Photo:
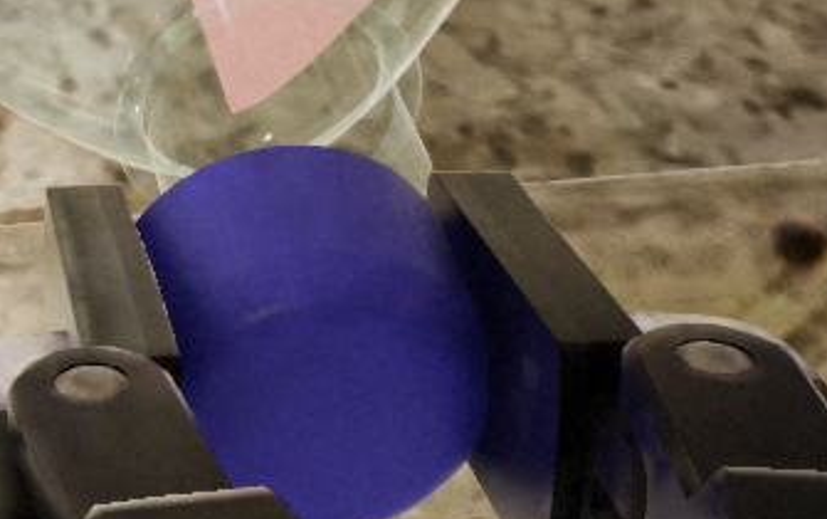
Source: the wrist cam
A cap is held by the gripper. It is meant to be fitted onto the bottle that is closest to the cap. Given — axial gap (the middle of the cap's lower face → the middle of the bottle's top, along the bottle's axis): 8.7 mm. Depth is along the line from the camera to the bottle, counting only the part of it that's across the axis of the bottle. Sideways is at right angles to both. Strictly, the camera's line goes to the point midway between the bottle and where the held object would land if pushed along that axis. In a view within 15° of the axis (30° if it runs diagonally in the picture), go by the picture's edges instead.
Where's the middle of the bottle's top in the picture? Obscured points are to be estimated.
(303, 207)

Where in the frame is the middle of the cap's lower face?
(277, 283)

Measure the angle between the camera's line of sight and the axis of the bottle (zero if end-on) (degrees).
45.5°

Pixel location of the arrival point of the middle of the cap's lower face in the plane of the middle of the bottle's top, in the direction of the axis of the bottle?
(256, 220)

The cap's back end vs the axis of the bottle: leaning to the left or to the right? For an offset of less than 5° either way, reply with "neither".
neither

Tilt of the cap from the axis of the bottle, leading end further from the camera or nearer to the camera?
Further

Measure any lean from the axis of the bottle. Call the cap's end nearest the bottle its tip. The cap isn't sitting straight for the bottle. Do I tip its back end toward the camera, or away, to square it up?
Away
